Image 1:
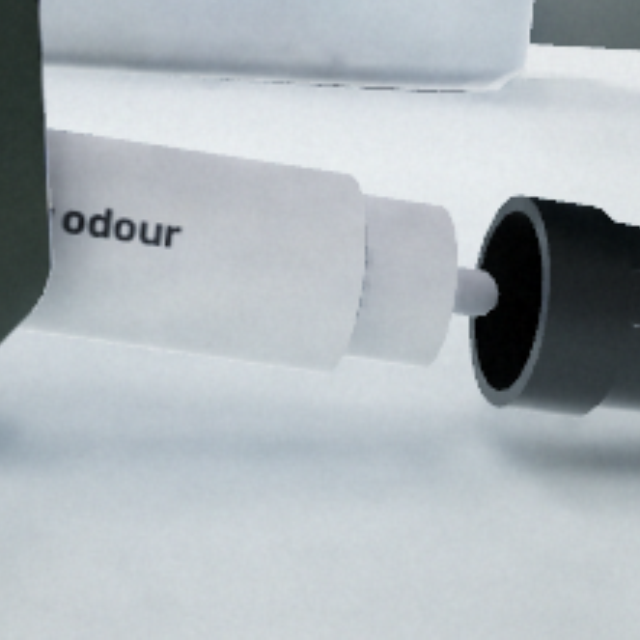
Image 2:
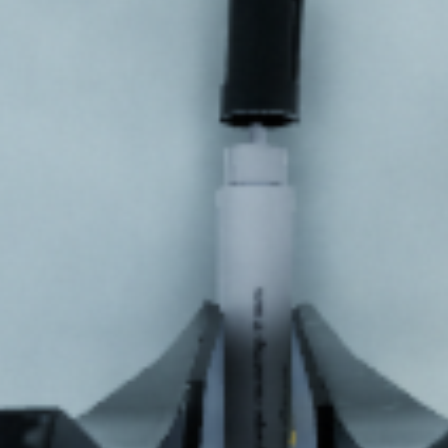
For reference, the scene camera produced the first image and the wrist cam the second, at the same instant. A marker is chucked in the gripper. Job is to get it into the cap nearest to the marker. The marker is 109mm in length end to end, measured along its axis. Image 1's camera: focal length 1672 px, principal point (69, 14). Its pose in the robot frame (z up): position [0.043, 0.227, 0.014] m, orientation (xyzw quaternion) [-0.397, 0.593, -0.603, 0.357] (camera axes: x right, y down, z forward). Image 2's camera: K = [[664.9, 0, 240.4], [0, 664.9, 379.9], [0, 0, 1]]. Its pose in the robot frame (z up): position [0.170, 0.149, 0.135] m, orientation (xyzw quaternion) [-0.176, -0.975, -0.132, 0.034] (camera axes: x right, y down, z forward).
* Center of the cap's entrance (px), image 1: (507, 299)
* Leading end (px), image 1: (497, 296)
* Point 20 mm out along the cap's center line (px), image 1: (258, 262)
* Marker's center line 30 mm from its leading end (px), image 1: (122, 240)
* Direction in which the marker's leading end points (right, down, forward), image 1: [0.98, 0.16, 0.10]
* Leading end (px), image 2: (257, 124)
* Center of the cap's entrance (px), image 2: (259, 120)
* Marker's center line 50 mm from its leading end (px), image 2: (257, 366)
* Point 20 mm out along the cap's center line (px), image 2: (258, 221)
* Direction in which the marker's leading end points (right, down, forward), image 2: [0.00, -0.99, -0.14]
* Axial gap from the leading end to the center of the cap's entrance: 1 mm
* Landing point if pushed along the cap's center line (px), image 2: (257, 120)
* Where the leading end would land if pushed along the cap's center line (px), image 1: (505, 297)
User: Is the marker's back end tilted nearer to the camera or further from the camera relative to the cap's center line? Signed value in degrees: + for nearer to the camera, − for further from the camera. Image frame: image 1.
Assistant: 1
